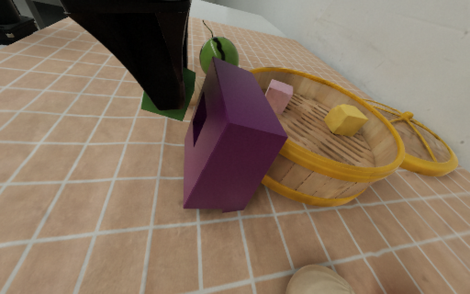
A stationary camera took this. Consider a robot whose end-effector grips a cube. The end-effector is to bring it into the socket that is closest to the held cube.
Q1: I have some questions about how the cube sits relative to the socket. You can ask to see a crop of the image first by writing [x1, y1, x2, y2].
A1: [110, 10, 270, 170]
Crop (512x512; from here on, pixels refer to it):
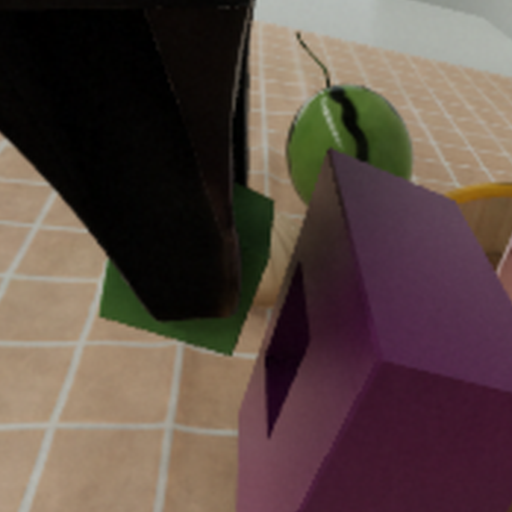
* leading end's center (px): (254, 277)
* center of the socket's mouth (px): (283, 349)
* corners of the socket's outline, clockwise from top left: (300, 253), (310, 340), (267, 445), (264, 355)
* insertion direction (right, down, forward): [0.89, 0.16, 0.43]
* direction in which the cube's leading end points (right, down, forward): [0.87, 0.25, 0.42]
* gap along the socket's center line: 8.4 mm
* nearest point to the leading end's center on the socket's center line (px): (251, 341)
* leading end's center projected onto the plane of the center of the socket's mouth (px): (283, 286)
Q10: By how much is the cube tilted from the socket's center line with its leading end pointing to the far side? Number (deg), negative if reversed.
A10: -2
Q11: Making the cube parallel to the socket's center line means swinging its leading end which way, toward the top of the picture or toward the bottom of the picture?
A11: up
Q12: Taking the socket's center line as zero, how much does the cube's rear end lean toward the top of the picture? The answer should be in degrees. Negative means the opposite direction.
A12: 5
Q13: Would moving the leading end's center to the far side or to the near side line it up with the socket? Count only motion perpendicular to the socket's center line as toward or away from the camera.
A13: near side
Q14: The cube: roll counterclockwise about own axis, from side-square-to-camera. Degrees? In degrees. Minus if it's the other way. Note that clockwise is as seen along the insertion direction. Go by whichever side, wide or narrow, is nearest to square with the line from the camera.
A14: -30
